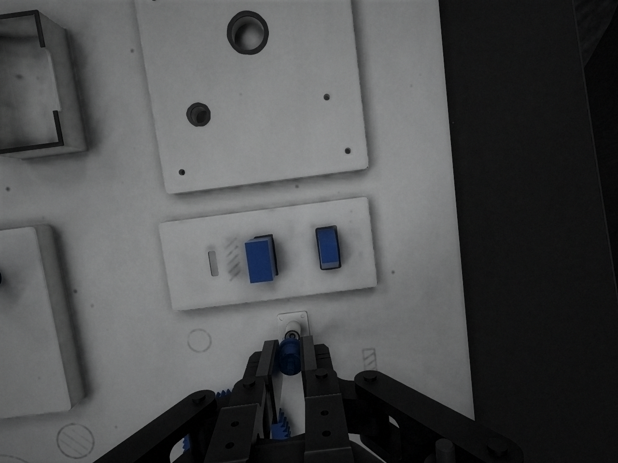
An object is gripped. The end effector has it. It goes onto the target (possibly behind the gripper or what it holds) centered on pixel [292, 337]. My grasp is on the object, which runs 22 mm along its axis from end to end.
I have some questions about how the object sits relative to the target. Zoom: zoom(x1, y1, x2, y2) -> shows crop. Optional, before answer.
zoom(250, 290, 350, 390)
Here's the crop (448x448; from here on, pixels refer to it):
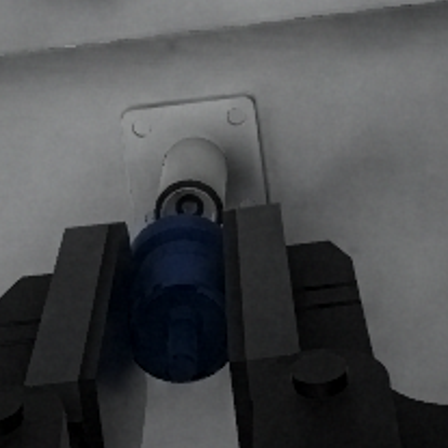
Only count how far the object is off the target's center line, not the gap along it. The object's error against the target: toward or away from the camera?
Away
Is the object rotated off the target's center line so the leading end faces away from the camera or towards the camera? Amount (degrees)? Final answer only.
4.6° towards
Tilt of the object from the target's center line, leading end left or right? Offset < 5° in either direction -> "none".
none
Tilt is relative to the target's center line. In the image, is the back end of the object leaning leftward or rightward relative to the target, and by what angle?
Rightward, 3.3°
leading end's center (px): [183, 265]
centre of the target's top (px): [188, 214]
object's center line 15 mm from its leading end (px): [182, 335]
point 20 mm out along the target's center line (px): [179, 288]
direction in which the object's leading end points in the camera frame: [-0.04, -0.18, 0.98]
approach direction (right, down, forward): [0.01, -0.10, 1.00]
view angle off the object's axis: 29.0°
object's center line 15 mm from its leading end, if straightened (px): [175, 323]
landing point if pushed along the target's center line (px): [185, 250]
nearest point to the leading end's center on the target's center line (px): [187, 229]
